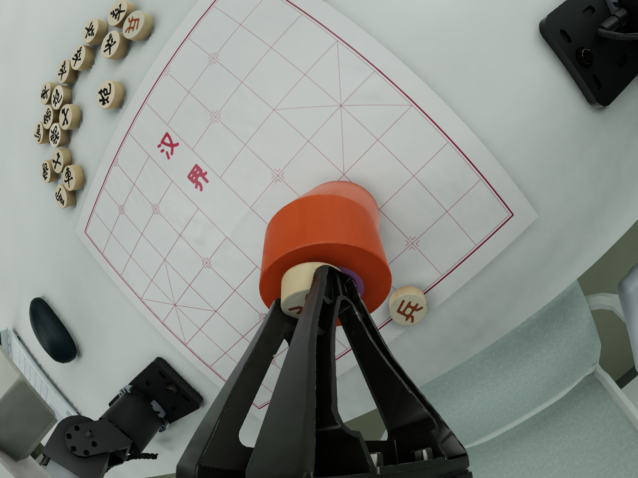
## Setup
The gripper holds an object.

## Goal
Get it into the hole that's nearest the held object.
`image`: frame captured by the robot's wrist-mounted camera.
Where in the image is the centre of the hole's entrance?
(326, 292)
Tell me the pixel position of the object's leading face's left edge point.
(281, 282)
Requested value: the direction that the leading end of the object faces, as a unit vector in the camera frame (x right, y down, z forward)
[-0.05, -0.73, 0.68]
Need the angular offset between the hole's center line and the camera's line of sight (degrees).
50.8
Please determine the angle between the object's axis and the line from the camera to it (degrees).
54.5
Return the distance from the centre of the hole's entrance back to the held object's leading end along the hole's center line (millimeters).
3.2
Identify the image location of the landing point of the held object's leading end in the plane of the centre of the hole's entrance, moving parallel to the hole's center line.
(312, 274)
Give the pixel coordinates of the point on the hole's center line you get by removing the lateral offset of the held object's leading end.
(326, 298)
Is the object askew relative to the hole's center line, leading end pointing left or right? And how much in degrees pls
0.3° right
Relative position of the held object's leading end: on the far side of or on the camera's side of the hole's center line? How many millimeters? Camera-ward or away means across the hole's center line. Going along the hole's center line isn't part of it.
11.8 mm to the camera's side
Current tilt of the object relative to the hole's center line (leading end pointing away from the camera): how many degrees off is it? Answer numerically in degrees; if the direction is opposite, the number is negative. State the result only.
-6.0
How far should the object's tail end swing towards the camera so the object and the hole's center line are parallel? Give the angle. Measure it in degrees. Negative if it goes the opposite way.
+6.0
